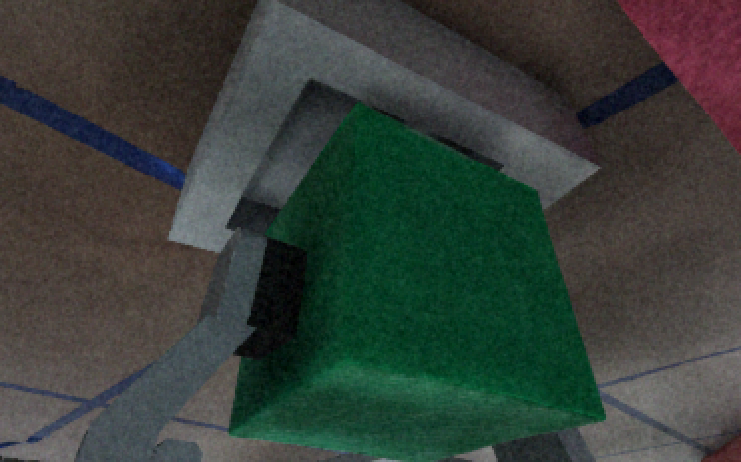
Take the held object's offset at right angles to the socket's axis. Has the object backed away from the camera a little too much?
No
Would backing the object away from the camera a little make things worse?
No
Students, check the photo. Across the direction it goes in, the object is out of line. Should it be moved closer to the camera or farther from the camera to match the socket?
Farther
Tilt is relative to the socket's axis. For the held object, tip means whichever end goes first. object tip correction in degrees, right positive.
-5
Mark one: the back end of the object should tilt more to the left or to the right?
right
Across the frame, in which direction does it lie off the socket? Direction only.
right
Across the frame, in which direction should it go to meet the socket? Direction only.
left
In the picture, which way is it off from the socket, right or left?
right
